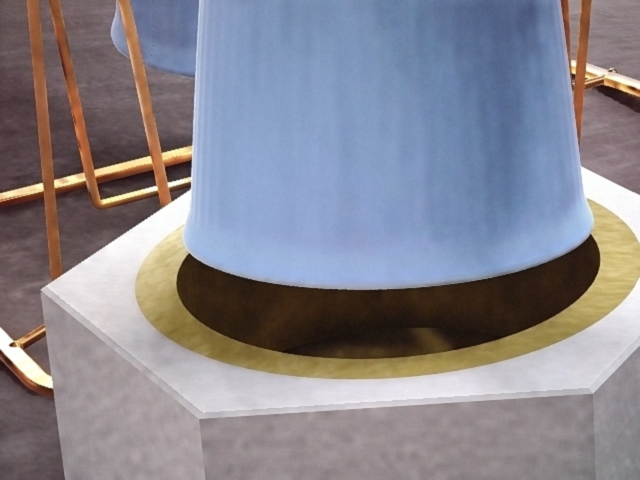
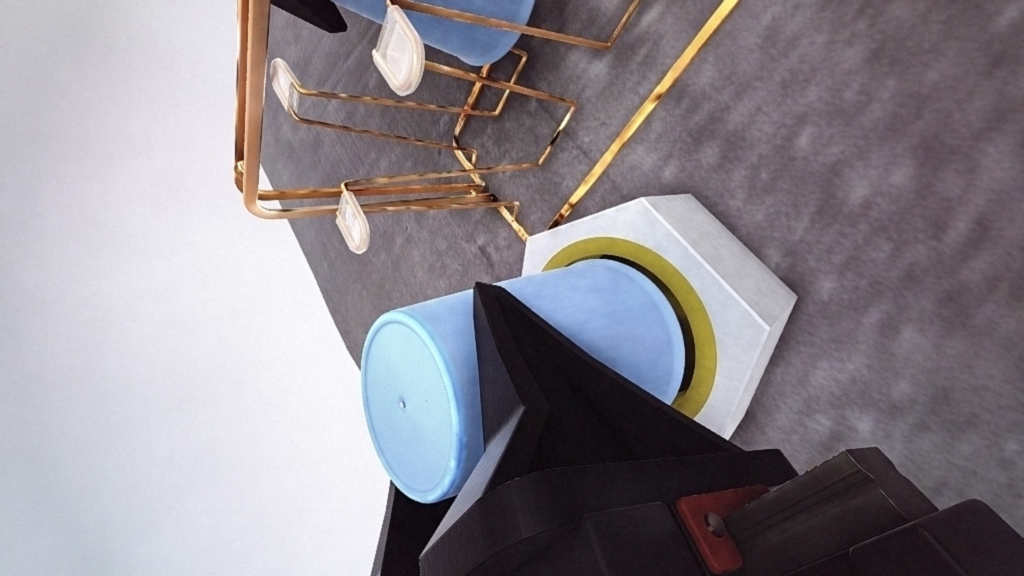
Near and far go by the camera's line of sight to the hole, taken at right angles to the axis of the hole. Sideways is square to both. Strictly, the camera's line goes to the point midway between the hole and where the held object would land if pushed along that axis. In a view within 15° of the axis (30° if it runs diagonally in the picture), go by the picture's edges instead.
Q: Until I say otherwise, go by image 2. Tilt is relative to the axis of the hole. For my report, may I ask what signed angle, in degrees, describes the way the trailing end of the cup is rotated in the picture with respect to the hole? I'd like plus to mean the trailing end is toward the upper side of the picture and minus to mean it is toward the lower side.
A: +6°
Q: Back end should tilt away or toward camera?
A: away
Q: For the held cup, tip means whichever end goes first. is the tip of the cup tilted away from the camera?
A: yes
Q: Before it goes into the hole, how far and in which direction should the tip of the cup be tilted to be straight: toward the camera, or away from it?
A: 4° toward the camera
